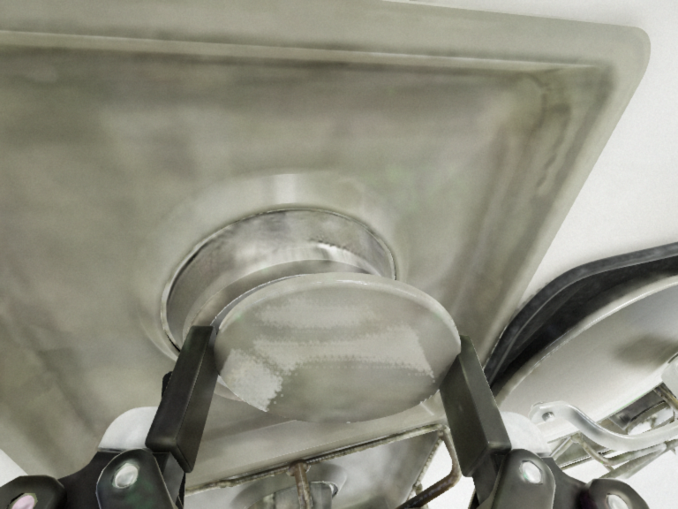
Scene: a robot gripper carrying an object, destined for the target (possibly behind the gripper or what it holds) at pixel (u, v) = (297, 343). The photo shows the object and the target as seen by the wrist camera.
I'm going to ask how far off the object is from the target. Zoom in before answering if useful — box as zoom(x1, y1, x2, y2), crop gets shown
zoom(130, 89, 550, 509)
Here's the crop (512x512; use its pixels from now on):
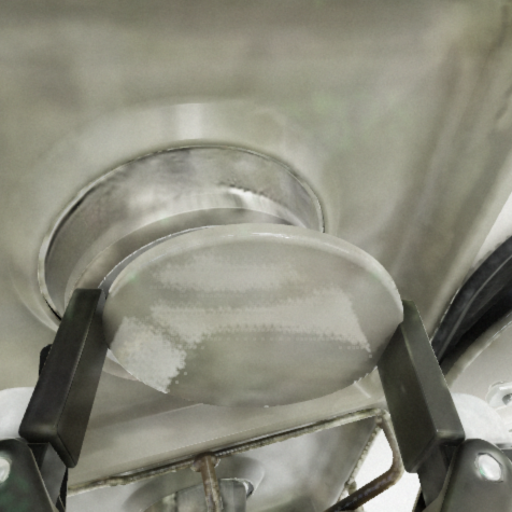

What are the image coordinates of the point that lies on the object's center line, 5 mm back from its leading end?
(253, 342)

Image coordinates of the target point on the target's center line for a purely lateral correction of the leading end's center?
(214, 350)

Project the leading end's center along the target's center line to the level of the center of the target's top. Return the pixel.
(240, 288)

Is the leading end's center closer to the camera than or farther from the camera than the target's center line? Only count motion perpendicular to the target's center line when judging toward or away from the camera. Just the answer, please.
Closer

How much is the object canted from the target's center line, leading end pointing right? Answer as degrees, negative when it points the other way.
+15.3

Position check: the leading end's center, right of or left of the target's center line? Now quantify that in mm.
Right, 12.3 mm

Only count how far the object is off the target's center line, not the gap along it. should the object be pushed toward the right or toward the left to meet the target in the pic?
toward the left

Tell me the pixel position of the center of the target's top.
(204, 309)

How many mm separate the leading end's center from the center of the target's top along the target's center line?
14.7 mm

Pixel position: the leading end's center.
(253, 326)

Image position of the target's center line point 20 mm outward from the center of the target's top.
(218, 366)
